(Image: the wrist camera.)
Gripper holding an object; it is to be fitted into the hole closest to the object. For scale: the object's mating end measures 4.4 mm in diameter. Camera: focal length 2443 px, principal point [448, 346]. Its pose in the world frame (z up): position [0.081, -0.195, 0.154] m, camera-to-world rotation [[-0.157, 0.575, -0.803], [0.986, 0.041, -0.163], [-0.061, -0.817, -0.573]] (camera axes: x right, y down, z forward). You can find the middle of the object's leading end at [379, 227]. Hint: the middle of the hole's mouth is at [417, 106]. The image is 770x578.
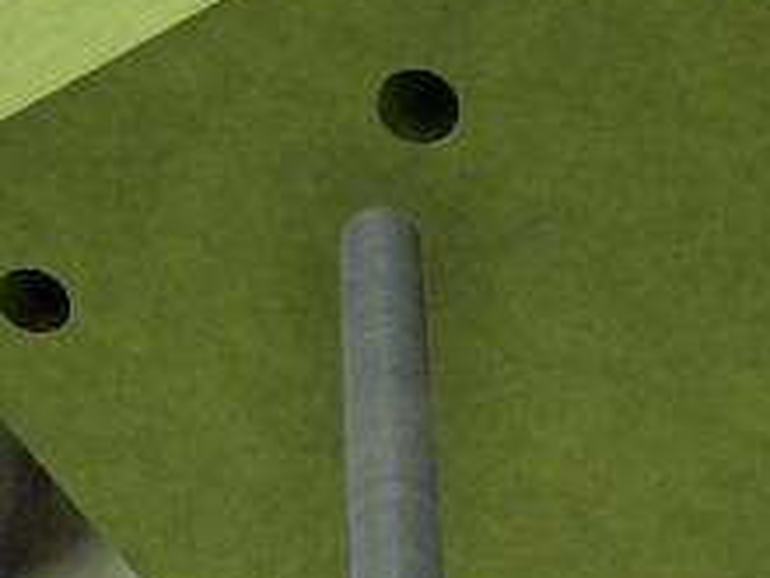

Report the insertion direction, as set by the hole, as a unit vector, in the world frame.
[-1.00, 0.00, 0.00]
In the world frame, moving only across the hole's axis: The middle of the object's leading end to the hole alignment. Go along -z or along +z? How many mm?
+z, 0.4 mm
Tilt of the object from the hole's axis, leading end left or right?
Left
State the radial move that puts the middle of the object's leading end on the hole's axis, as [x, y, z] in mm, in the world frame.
[0.0, 0.0, 0.4]
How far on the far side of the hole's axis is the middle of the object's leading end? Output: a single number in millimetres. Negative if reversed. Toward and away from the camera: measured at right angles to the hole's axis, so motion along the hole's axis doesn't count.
0.4
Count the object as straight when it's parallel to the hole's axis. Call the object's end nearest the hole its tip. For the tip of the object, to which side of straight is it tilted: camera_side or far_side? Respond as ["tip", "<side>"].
["tip", "far_side"]
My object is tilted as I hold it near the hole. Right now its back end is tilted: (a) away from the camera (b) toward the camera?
b
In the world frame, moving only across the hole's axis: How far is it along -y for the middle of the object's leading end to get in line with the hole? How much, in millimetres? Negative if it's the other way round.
0.0
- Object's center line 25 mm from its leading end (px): [390, 491]
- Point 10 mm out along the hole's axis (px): [387, 195]
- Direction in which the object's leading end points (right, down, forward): [-0.05, -0.53, 0.85]
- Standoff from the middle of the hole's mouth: 12.6 mm
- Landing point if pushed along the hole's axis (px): [417, 112]
